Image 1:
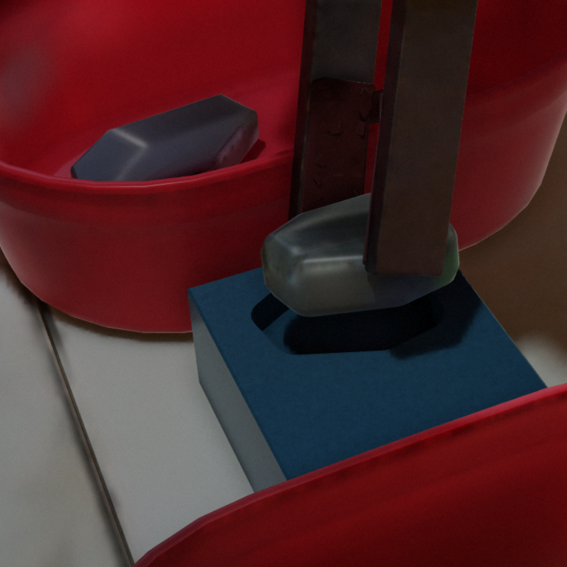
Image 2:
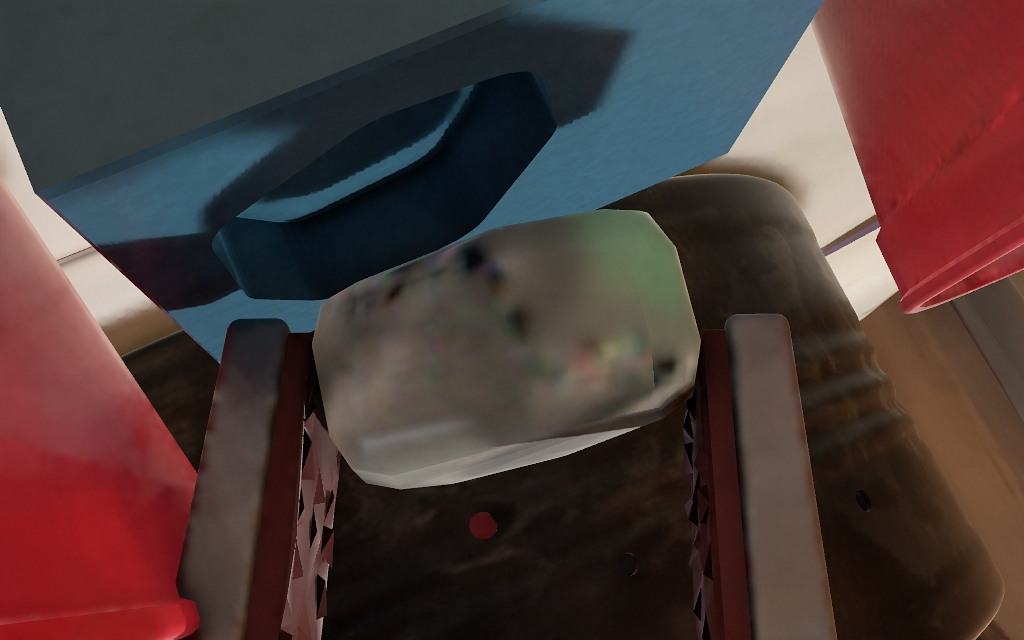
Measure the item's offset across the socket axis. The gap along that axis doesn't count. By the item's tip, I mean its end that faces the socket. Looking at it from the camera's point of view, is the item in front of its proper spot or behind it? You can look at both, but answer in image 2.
front

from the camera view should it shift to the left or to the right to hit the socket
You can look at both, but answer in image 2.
to the left

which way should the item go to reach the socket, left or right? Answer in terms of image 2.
left

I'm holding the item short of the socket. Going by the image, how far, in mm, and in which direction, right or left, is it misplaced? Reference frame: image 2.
5.2 mm, right

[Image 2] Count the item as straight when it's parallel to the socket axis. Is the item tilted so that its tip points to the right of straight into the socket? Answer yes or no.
yes

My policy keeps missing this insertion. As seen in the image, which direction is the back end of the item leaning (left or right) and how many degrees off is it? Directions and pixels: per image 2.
Left, 12 degrees

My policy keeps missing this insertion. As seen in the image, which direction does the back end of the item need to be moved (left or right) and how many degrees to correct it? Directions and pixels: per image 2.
Right, 12 degrees
